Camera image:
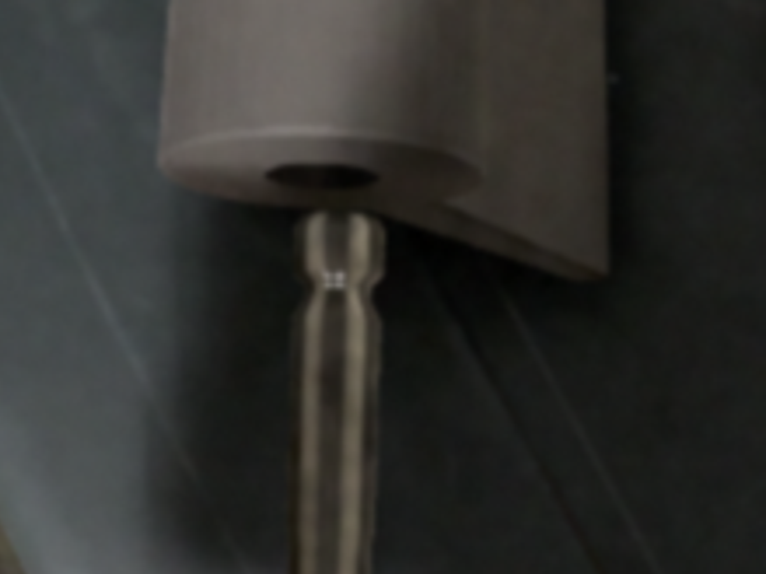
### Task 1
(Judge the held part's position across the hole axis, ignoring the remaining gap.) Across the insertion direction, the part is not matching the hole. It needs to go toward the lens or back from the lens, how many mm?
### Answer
Back from the lens, 4.0 mm.

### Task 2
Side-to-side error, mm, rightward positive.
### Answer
1.7 mm

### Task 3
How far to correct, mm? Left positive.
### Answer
1.7 mm

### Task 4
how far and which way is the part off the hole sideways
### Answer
1.7 mm right
